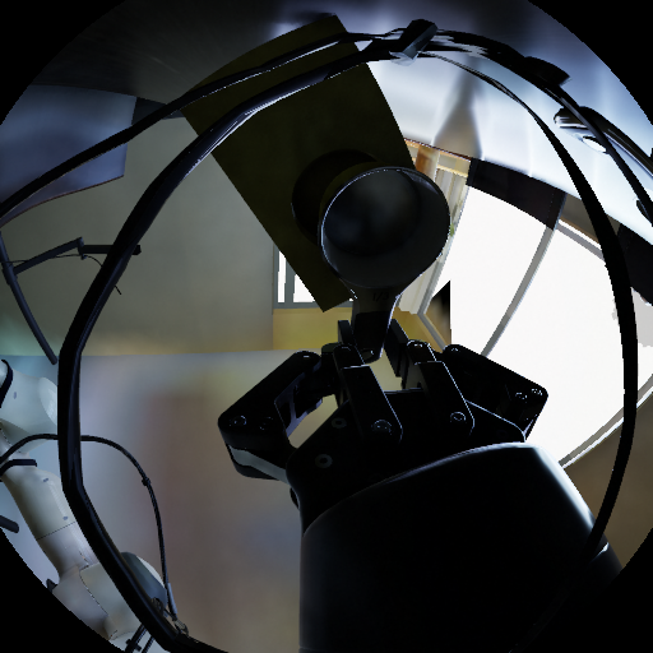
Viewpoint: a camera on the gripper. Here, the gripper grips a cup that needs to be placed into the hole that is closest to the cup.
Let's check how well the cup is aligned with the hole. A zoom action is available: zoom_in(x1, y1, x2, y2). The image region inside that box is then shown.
zoom_in(180, 50, 440, 310)
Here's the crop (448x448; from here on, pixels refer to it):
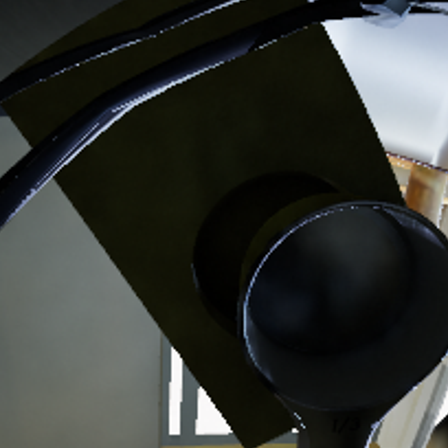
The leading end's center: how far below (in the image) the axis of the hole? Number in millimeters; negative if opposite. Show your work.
Leading end at x=331, y=279, hole at x=290, y=264
Gap along the axis ≈ 11.8 mm
Pushed straight in, it lands at x=321, y=270
Its miss has a component of 5.1 px down in the image
Scale that way ≈ 2.83 px/mm
Offset = 5.1 / 2.83 = 1.8 mm
Answer: +1.8
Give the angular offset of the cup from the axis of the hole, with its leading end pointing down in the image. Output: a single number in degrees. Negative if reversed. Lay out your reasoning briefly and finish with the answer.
Leading end at x=331, y=279
20 mm back along its center line: x=351, y=306
If it were straight, that would be at x=351, y=300
The difference has a component of 6.4 px down in the image
At about 3.38 px/mm, that's 6.4 / 3.38 = 1.9 mm
Its tail end leans asin(1.9 / 20) = 5° that way, so its leading end points up in the image
Answer: -5
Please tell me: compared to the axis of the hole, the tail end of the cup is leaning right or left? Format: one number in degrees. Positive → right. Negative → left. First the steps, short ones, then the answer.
Leading end at x=331, y=279
20 mm back along its center line: x=351, y=306
If it were straight, that would be at x=351, y=300
The difference has a component of 0.6 px right
At about 3.43 px/mm, that's 0.6 / 3.43 = 0.2 mm
Its tail end leans asin(0.2 / 20) = 1° that way, so its leading end points left
Answer: +1
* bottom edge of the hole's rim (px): x=286, y=349
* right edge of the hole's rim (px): x=379, y=266
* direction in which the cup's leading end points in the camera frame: [-0.13, -0.72, 0.69]
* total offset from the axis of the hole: 11.0 mm
